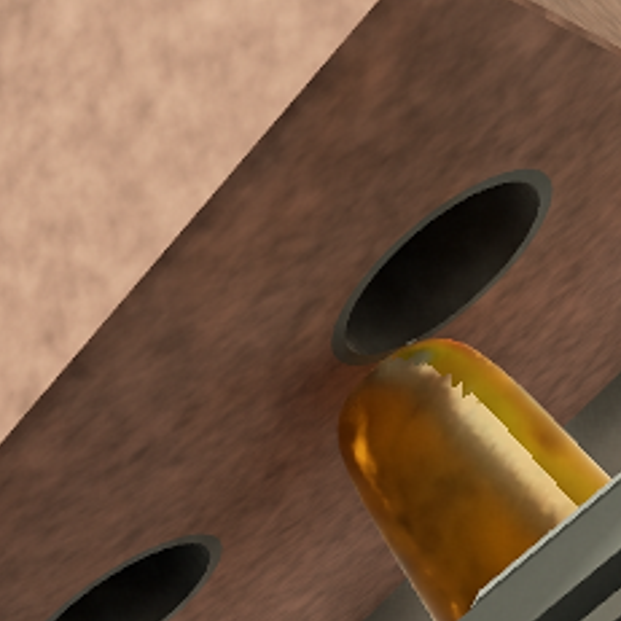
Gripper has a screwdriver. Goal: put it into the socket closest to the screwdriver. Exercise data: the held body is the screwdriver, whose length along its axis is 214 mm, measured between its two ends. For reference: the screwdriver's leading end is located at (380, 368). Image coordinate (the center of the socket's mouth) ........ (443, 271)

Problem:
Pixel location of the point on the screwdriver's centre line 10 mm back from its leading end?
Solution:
(437, 439)

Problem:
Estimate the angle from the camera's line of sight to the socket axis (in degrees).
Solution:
69

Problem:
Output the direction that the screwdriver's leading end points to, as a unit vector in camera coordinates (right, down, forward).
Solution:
[-0.62, -0.77, 0.14]

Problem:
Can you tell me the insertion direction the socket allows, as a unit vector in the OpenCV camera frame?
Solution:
[-0.59, -0.75, 0.29]

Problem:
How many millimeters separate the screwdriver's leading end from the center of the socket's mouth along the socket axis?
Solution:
1.7 mm

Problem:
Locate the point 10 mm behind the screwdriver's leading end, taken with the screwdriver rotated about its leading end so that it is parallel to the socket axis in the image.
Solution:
(435, 437)

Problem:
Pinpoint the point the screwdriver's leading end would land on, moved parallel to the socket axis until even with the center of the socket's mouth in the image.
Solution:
(371, 356)

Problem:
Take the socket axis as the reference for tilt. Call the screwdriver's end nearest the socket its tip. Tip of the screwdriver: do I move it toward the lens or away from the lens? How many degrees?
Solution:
Away from the lens, 9°

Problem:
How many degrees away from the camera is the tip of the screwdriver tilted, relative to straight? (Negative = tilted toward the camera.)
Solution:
-9°

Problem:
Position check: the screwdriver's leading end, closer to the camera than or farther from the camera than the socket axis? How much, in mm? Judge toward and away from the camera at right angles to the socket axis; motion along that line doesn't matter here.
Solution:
6.1 mm farther

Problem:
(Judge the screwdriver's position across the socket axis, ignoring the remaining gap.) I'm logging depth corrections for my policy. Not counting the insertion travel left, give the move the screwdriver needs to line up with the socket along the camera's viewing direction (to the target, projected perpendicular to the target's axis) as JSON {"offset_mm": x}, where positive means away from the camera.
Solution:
{"offset_mm": -6.1}

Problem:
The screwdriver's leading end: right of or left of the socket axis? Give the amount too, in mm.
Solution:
11.7 mm left

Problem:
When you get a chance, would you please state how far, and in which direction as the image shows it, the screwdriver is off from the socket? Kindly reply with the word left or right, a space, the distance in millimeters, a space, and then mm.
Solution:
left 11.7 mm

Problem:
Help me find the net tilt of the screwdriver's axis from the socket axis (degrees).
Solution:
9
